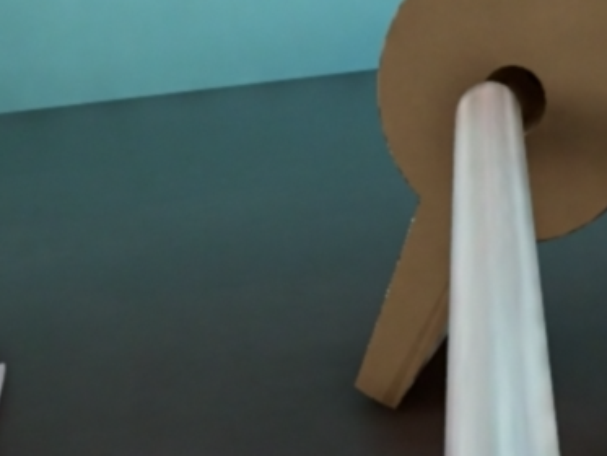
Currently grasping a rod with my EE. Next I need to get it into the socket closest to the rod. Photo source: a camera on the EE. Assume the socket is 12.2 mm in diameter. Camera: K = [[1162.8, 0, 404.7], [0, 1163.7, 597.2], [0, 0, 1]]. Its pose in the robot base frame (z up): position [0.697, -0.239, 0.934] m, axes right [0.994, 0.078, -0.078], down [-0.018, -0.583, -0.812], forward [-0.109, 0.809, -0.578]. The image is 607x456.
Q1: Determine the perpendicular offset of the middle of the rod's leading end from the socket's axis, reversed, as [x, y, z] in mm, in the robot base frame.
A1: [2.6, -0.6, 0.7]
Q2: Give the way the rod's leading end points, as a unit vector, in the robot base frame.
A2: [-0.03, 1.00, 0.05]
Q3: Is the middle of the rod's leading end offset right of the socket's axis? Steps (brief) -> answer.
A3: Leading end at (488, 115), socket at (512, 101)
Gap along the axis ≈ 7.2 mm
Pushed straight in, it lands at (498, 105)
Its miss has a component of 14.1 px left
Scale that way ≈ 5.39 px/mm
Offset = 14.1 / 5.39 = 2.6 mm
So: no
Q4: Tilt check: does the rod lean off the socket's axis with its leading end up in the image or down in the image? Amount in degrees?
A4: up, 2 degrees
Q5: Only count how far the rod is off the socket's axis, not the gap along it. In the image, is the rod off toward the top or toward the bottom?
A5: Bottom
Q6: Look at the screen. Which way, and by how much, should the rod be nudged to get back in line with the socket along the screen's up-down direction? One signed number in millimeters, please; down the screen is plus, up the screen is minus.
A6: -0.9 mm
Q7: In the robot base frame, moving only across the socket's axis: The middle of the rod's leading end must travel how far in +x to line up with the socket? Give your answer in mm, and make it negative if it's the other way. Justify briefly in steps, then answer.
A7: Move right ≈ 2.6 mm, along [0.97, -0.23, -0.08]
Move down in the image ≈ -0.9 mm, along [-0.08, 0.02, -1.00]
x: 2.6 × 0.97 + -0.9 × -0.08 = 2.6 mm
So: +2.6
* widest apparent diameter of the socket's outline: 72 px
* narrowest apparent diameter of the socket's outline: 66 px
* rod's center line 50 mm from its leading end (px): (492, 221)
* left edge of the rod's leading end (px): (455, 115)
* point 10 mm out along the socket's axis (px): (498, 115)
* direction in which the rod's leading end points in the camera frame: [0.04, -0.63, 0.78]
